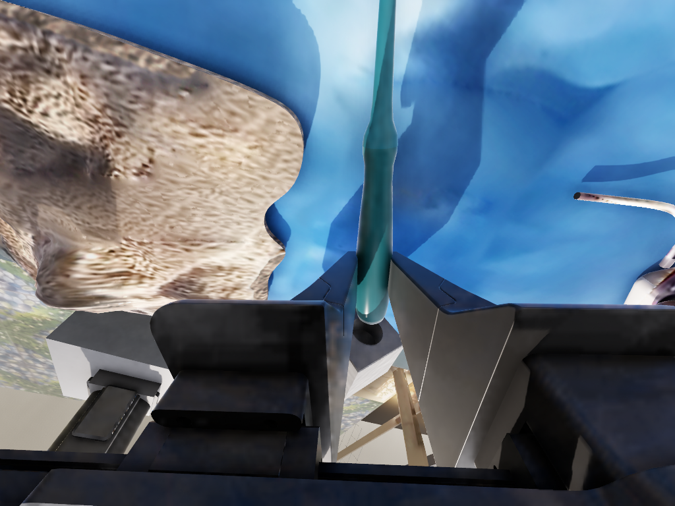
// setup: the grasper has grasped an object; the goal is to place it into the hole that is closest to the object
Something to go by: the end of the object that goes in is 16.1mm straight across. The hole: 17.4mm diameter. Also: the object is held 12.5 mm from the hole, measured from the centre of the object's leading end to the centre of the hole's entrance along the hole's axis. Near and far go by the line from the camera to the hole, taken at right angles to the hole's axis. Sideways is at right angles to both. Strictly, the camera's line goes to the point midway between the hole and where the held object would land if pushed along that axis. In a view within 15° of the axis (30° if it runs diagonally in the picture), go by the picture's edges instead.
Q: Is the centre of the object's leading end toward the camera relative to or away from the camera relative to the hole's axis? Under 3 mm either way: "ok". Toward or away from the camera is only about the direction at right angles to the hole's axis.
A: ok
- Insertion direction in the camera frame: [-0.20, 0.77, 0.60]

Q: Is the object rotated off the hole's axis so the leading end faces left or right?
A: Right

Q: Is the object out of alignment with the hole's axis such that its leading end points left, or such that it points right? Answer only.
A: Right
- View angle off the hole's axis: 39°
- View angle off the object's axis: 41°
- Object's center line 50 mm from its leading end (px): (375, 230)
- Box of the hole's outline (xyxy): [351, 316, 382, 344]
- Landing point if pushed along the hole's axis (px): (364, 330)
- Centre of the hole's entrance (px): (367, 330)
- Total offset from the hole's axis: 1.7 mm
